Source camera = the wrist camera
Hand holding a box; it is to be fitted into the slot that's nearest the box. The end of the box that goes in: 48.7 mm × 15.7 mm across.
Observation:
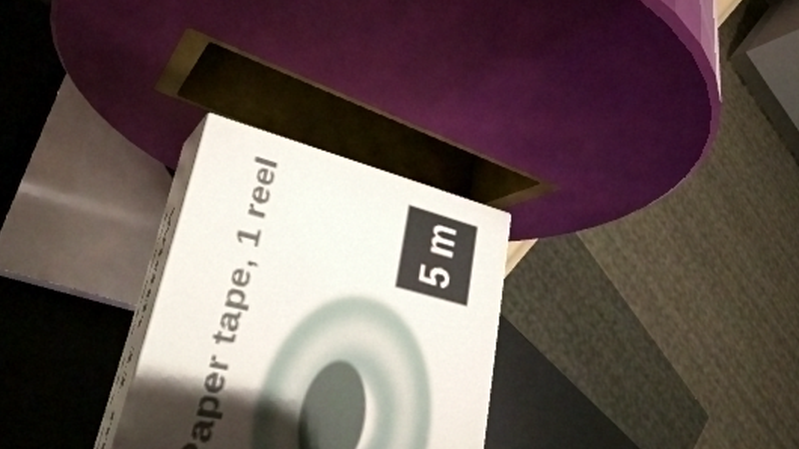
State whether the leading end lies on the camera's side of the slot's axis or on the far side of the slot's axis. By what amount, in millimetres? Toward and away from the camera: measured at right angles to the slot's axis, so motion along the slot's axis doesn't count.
far side, 10.0 mm

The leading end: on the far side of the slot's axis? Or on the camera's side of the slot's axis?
far side

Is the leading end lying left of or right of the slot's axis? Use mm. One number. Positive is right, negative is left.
-0.6

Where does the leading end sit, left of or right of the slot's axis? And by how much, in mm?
left, 0.6 mm

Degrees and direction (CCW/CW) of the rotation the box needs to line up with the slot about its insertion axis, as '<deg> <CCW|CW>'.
2 CW

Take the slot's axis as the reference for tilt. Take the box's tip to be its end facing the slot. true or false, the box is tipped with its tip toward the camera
true

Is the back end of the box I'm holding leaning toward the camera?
No.

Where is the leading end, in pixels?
[350, 176]

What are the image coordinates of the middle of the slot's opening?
[361, 139]

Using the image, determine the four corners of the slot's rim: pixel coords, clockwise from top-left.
[208, 39], [541, 183], [468, 209], [175, 95]

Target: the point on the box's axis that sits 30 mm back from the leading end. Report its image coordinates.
[309, 379]

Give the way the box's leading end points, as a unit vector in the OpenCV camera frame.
[0.20, -0.93, 0.30]

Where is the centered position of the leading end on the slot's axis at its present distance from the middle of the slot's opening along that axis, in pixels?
[360, 149]

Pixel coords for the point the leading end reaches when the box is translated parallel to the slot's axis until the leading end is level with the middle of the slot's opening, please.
[352, 167]
